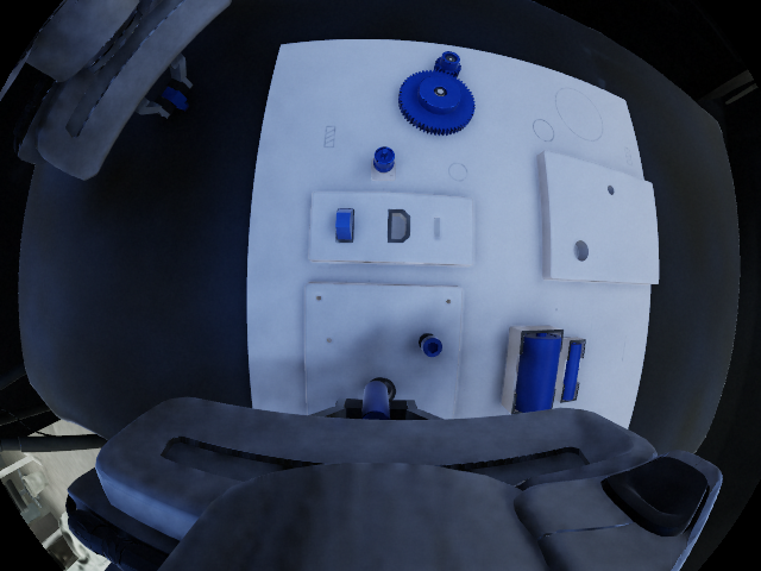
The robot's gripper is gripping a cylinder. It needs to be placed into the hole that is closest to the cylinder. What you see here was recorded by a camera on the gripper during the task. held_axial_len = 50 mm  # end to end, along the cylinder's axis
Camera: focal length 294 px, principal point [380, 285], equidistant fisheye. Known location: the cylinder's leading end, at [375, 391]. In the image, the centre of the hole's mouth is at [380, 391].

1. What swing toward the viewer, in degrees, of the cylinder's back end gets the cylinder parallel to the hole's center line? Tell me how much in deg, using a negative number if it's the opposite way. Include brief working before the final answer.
Leading end at [375, 391]
30 mm back along its center line: [375, 409]
If it were straight, that would be at [376, 409]
The difference has a component of 0.4 px toward the viewer
At about 1.48 px/mm, that's 0.4 / 1.48 = 0.3 mm
Its back end leans asin(0.3 / 30) = 1° that way, so its leading end points away from the viewer
Final answer: -1
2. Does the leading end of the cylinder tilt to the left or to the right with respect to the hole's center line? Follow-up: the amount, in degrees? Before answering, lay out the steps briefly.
Leading end at [375, 391]
30 mm back along its center line: [375, 409]
If it were straight, that would be at [376, 409]
The difference has a component of 0.4 px to the left
At about 1.69 px/mm, that's 0.4 / 1.69 = 0.2 mm
Its back end leans asin(0.2 / 30) = 0° that way
Final answer: 0 deg
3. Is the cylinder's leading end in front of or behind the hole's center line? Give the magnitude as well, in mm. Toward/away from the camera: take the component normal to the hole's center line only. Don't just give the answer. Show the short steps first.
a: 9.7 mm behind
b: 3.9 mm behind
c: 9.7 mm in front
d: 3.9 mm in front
Leading end at [375, 391], hole at [380, 391]
Gap along the axis ≈ 8.2 mm
Pushed straight in, it lands at [375, 386]
Its miss has a component of 5.0 px toward the viewer
Scale that way ≈ 1.27 px/mm
Offset = 5.0 / 1.27 = 3.9 mm
Final answer: d
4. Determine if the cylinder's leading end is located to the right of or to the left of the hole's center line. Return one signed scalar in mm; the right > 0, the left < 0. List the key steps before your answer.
Leading end at [375, 391], hole at [380, 391]
Gap along the axis ≈ 8.2 mm
Pushed straight in, it lands at [375, 386]
Its miss has a component of 5.0 px to the left
Scale that way ≈ 1.39 px/mm
Offset = 5.0 / 1.39 = 3.6 mm
Final answer: -3.6
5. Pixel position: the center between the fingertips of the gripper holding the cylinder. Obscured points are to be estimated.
[376, 410]
